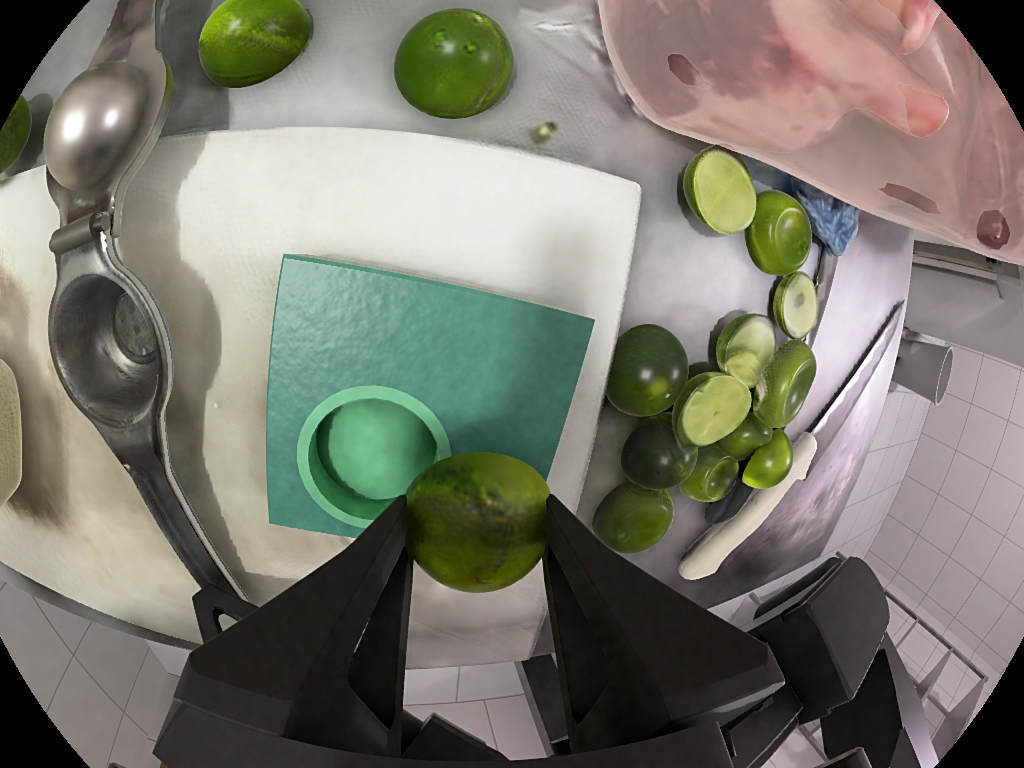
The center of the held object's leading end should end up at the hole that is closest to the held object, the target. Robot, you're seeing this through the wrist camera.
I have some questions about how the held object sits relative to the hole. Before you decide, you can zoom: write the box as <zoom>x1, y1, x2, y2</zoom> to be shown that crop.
<zoom>250, 220, 780, 750</zoom>
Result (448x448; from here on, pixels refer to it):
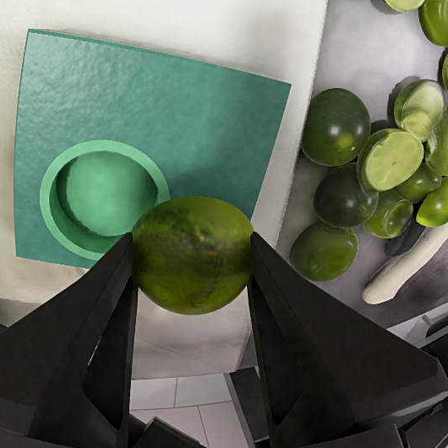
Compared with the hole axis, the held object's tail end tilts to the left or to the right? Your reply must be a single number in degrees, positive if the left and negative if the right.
7.2
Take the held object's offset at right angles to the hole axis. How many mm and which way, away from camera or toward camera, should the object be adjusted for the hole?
6 mm toward the camera.
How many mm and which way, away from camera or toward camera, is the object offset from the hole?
6 mm away from the camera.
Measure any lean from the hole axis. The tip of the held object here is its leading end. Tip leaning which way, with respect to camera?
Toward the camera.
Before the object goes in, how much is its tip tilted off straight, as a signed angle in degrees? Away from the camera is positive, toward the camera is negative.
-5.8°
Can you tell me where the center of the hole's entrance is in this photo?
(104, 206)
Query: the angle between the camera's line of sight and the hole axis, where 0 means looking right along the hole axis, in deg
29.6°
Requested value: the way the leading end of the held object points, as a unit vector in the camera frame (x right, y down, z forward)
[-0.12, -0.40, 0.91]
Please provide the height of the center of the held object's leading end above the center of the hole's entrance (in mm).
25 mm
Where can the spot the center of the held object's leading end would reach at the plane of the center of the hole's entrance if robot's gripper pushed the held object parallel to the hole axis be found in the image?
(181, 214)
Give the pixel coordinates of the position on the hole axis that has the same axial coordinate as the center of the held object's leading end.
(99, 242)
